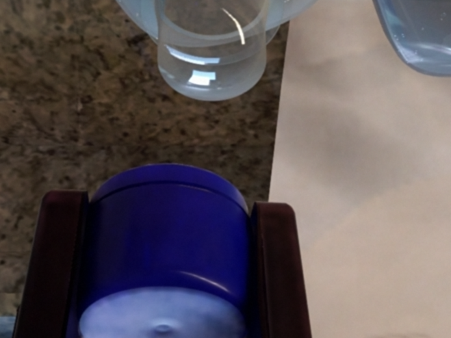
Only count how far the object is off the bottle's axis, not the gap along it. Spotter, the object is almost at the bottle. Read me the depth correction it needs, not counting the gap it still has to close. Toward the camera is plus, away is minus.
+9.7 mm
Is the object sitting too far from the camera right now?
Yes
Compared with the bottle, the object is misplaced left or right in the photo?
Left
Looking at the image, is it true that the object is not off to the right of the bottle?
Yes
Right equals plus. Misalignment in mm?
-7.5 mm
